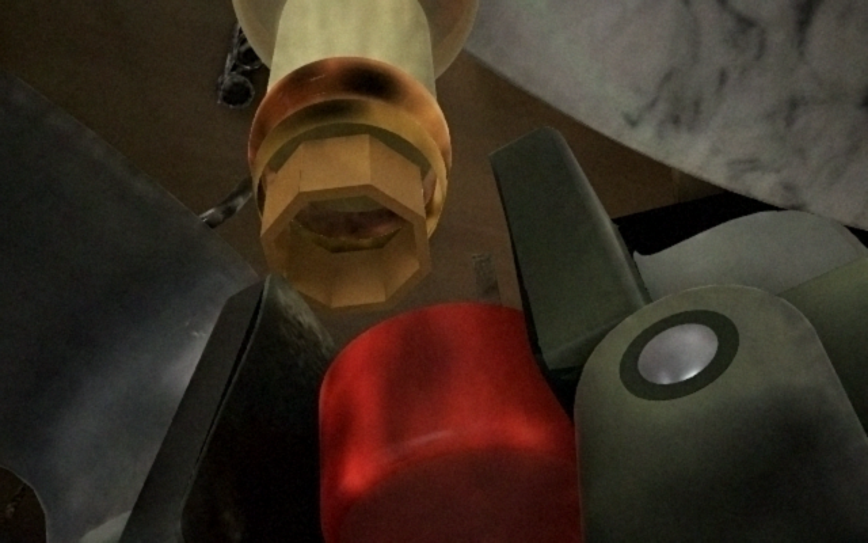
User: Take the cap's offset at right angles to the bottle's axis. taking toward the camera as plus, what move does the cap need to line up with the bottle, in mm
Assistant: -1.1 mm
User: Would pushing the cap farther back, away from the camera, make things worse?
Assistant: No
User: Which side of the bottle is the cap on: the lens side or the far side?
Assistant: the lens side
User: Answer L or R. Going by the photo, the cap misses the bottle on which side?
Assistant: R
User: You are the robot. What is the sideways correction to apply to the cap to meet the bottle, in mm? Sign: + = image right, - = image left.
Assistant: -9.8 mm
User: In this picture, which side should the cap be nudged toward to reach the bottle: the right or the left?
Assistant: It should be nudged toward the left.
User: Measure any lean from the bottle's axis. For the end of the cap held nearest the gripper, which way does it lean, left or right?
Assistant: right
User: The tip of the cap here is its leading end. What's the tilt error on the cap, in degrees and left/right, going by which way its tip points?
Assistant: 2° left
